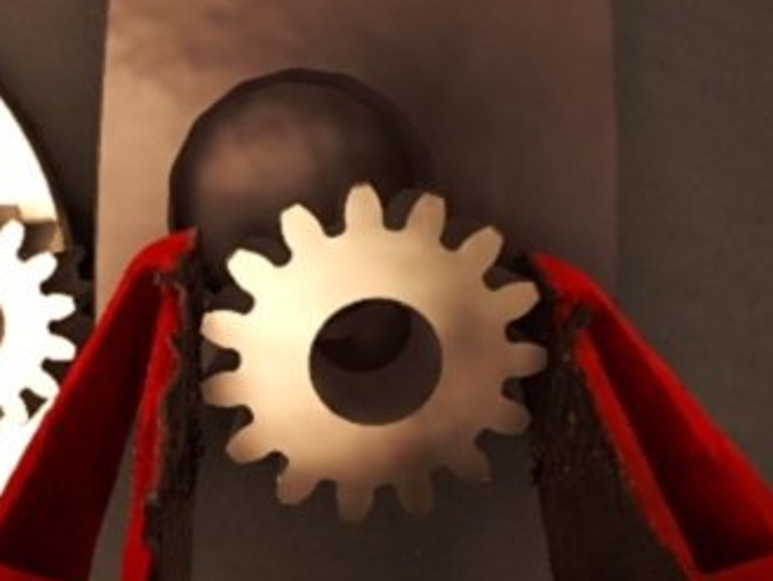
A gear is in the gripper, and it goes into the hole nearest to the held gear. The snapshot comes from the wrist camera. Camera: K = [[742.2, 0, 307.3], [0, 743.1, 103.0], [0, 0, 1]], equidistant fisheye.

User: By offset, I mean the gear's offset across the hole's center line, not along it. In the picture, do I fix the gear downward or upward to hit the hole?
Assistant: Fix it upward in the picture.
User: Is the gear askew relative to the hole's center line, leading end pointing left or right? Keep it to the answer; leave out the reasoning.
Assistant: Right
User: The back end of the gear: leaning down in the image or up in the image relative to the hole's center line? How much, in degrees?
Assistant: 1.2° down
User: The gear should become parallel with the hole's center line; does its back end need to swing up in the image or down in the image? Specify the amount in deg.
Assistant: 1.2° up
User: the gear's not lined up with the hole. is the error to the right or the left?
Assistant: to the right
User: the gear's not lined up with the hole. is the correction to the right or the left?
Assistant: to the left
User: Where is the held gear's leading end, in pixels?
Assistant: [361, 324]
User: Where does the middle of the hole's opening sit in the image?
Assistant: [306, 205]
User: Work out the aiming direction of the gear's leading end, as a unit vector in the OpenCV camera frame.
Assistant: [0.01, 0.11, 0.99]
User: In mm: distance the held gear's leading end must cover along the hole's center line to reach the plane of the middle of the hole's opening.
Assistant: Unclear when looking along the axis: about 3 to 17 mm. A side view would help.
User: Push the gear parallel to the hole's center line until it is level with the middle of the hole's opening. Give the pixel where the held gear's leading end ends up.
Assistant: [346, 311]
